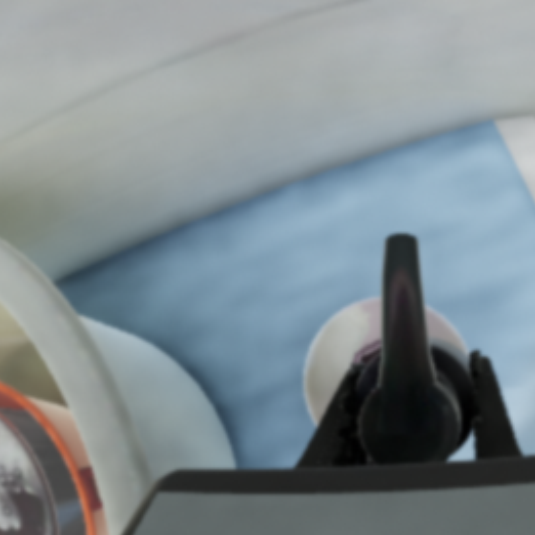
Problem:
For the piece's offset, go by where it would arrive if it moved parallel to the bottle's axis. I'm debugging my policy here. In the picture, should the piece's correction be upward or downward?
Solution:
Upward

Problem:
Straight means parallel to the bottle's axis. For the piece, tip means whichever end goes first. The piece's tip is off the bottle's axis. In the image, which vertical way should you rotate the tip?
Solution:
Down

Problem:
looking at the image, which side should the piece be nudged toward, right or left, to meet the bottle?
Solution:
left

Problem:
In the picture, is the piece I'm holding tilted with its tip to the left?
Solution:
No
